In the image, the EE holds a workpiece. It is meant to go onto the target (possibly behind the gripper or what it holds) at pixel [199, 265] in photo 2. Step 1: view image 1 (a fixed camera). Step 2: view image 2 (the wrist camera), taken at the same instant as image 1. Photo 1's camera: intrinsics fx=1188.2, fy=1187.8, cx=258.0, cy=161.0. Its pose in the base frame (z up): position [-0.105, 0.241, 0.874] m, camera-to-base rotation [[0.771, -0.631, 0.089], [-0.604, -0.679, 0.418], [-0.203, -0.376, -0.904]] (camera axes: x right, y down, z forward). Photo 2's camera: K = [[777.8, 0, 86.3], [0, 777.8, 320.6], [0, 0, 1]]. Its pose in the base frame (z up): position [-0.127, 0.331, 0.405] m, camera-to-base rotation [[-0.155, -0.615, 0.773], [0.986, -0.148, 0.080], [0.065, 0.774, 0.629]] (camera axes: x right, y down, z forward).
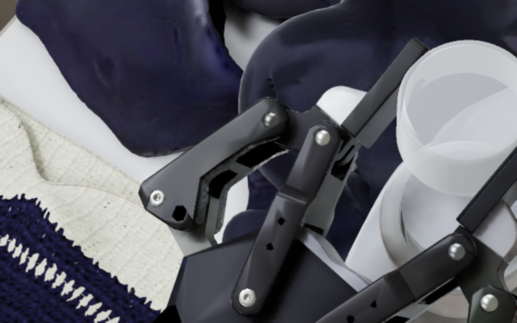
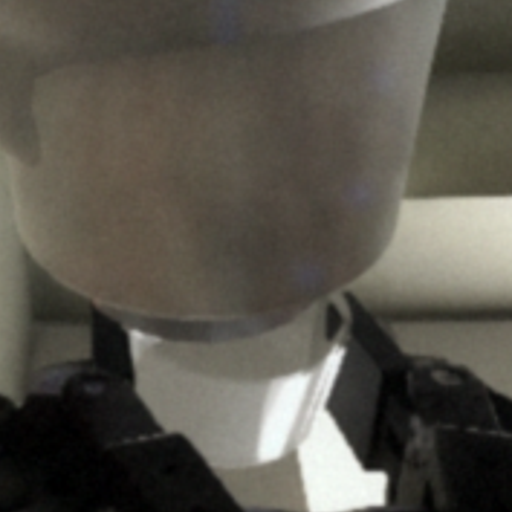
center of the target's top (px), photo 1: (458, 203)
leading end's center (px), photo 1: (465, 132)
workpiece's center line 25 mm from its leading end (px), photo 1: (466, 101)
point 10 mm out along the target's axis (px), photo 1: (457, 193)
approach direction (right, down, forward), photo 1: [0.20, 0.38, 0.90]
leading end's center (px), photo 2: (232, 301)
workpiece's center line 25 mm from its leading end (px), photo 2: (219, 389)
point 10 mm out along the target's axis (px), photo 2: (197, 312)
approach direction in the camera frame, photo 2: [-0.06, -0.77, -0.63]
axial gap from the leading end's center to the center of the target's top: 20.6 mm
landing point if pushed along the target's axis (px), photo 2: (238, 212)
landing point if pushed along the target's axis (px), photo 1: (468, 155)

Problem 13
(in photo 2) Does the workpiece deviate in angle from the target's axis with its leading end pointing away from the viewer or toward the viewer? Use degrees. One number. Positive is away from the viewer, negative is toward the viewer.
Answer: -1

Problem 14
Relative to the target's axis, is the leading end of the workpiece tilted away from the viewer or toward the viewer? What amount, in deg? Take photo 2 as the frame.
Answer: toward, 1°

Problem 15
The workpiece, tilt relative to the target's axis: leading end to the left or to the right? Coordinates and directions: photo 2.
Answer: right

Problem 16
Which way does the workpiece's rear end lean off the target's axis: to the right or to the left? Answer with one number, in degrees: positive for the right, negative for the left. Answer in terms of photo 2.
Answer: -4

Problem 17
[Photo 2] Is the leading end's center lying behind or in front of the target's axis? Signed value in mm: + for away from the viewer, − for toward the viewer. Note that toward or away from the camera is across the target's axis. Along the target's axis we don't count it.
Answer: 17.2

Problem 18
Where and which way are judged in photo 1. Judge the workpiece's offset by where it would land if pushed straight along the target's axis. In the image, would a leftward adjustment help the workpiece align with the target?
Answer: Yes

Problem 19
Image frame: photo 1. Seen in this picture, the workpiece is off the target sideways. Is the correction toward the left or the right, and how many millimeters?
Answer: Toward the left, 5.3 mm

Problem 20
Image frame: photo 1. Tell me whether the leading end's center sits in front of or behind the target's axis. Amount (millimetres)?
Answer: behind, 17.5 mm
